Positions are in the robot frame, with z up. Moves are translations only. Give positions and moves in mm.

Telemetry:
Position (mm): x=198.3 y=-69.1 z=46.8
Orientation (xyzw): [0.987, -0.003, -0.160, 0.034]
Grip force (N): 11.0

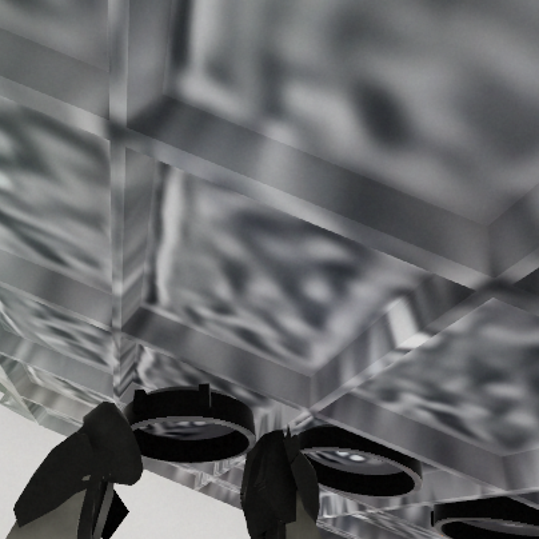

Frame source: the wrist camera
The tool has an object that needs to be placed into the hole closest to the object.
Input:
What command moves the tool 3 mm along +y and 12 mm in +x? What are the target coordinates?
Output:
x=210.3 y=-66.1 z=46.8
